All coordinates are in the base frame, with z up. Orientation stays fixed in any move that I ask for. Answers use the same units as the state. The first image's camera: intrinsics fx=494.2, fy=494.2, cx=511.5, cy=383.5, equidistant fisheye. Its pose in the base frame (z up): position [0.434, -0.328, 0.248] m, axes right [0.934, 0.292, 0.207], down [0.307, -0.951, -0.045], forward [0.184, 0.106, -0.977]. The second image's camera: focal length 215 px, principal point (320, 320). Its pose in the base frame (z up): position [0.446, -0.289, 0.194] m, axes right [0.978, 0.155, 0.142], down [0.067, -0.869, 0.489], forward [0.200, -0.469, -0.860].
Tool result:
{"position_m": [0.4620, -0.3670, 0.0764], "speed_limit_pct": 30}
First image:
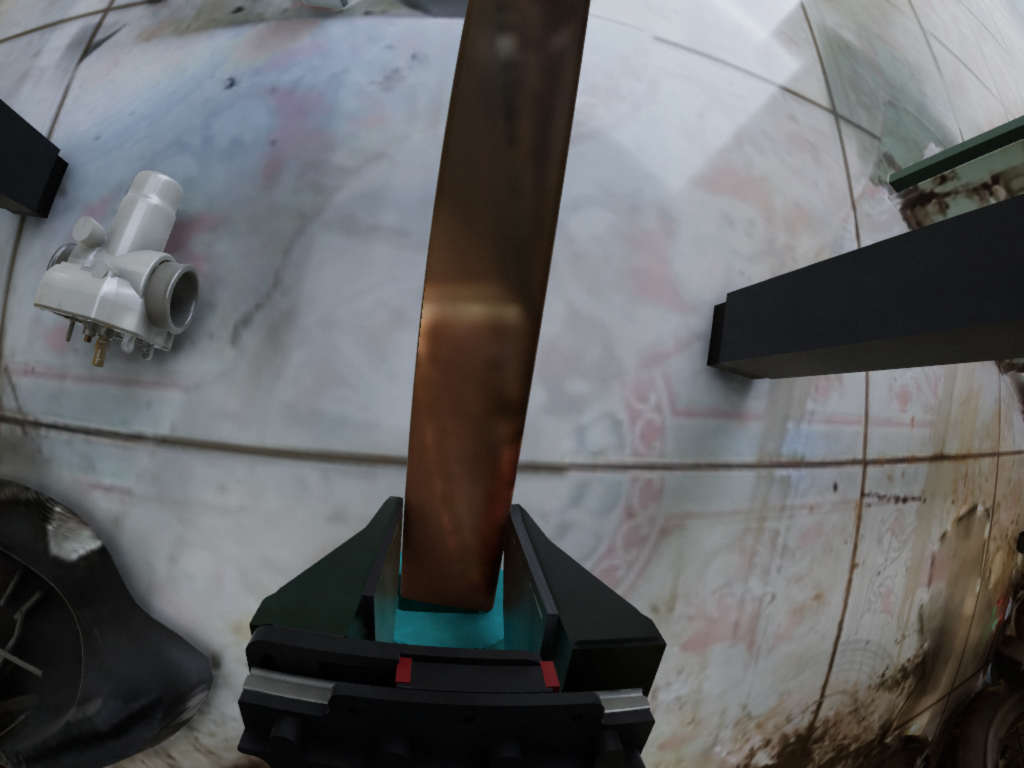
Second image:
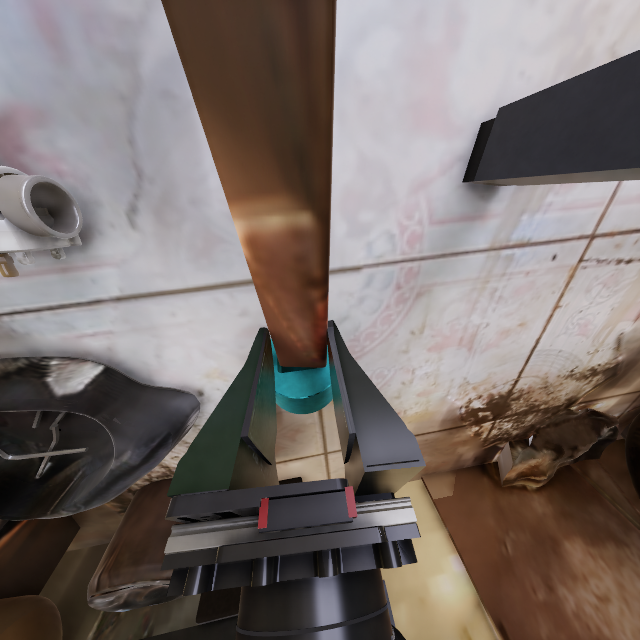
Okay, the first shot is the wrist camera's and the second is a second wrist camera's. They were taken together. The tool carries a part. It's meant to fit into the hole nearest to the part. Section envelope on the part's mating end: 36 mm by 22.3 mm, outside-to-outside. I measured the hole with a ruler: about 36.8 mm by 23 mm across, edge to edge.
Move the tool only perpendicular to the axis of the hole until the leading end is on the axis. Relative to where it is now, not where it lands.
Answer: [-0.0027, -0.0007, 0.0003]
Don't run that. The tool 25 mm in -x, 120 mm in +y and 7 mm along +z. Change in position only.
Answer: [-0.0250, 0.1200, 0.0070]
